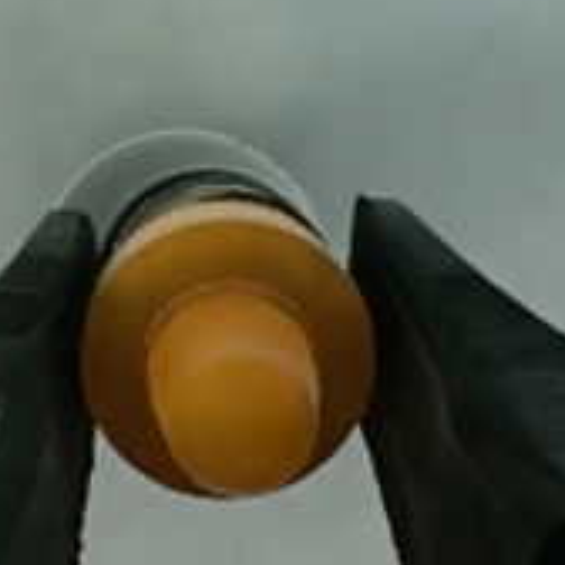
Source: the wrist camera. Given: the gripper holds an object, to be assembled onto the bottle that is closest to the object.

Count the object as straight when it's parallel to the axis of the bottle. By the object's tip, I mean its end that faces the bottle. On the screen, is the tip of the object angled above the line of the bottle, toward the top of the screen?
Yes
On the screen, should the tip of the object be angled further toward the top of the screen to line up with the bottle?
No
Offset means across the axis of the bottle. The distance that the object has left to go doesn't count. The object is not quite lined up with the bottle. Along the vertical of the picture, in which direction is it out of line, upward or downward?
Downward
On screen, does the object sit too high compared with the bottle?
No
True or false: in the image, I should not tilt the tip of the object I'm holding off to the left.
False
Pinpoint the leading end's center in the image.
(222, 331)
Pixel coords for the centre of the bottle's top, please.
(238, 291)
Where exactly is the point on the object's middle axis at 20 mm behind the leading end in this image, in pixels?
(231, 368)
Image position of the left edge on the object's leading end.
(88, 329)
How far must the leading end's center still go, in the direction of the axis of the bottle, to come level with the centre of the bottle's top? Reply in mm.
Hard to tell from nearly end-on: roughly 1 to 14 mm. A side view would settle it.
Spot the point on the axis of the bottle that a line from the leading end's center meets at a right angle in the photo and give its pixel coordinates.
(246, 294)
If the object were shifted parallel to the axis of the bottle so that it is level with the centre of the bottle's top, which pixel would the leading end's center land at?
(215, 327)
